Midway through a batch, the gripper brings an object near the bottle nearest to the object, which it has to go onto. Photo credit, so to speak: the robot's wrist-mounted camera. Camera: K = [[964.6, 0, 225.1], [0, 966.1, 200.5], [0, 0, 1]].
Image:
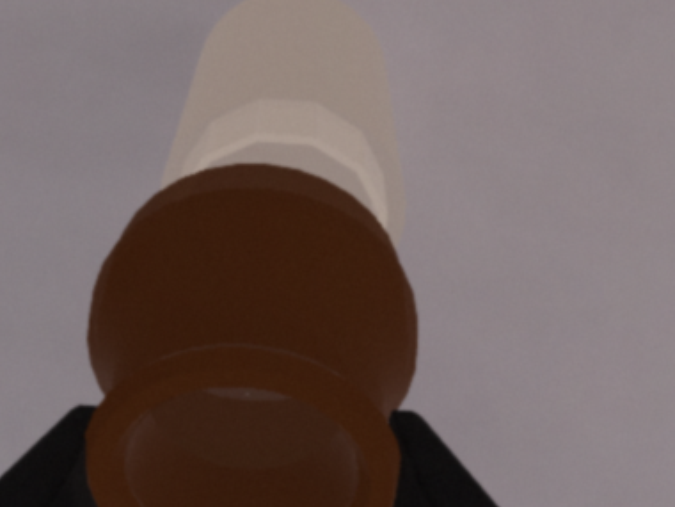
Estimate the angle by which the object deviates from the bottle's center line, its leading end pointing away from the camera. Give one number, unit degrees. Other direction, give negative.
-1.3

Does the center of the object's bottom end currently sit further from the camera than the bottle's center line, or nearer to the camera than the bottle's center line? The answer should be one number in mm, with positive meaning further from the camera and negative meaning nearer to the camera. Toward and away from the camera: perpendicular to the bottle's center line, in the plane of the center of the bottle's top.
-7

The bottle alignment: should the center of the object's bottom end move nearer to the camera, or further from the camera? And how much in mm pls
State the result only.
further, 7 mm
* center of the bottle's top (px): (279, 229)
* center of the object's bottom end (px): (255, 291)
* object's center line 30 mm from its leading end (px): (241, 458)
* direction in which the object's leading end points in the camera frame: [0.08, -0.51, 0.86]
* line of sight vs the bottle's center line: 31.1°
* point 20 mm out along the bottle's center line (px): (273, 302)
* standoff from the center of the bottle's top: 28 mm
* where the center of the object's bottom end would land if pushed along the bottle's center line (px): (266, 191)
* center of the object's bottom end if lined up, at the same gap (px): (271, 334)
